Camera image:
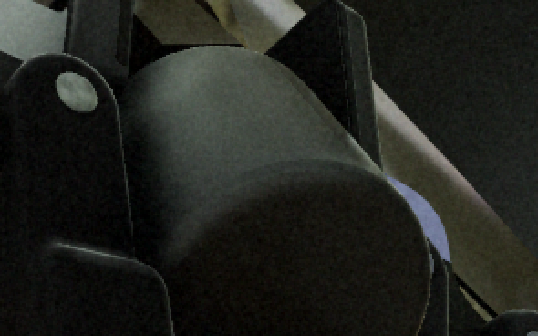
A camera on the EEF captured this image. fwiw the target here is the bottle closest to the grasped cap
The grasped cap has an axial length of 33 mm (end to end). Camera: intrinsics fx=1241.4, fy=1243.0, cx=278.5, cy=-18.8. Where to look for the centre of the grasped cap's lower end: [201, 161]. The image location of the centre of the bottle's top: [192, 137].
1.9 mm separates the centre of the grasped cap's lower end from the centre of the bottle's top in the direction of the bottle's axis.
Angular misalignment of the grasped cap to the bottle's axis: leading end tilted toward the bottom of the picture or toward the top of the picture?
up

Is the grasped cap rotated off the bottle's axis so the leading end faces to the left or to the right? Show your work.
Leading end at [201, 161]
30 mm back along its center line: [281, 296]
If it were straight, that would be at [298, 283]
The difference has a component of 16.4 px to the left
At about 9.61 px/mm, that's 16.4 / 9.61 = 1.7 mm
Its tail end leans asin(1.7 / 30) = 3° that way, so its leading end points to the right
Final answer: right

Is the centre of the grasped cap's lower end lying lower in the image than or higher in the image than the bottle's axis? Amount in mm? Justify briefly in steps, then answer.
Leading end at [201, 161], bottle at [192, 137]
Gap along the axis ≈ 1.9 mm
Pushed straight on, it lands at [196, 155]
Its miss has a component of 18.7 px toward the bottom of the picture
Scale that way ≈ 7.6 px/mm
Offset = 18.7 / 7.6 = 2.5 mm
Final answer: lower, 2.5 mm

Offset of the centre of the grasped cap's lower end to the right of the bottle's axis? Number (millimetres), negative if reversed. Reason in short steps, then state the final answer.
Leading end at [201, 161], bottle at [192, 137]
Gap along the axis ≈ 1.9 mm
Pushed straight on, it lands at [196, 155]
Its miss has a component of 3.2 px to the right
Scale that way ≈ 7.98 px/mm
Offset = 3.2 / 7.98 = 0.4 mm
Final answer: 0.4

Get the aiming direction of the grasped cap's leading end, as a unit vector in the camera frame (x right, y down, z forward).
[-0.32, -0.31, 0.89]
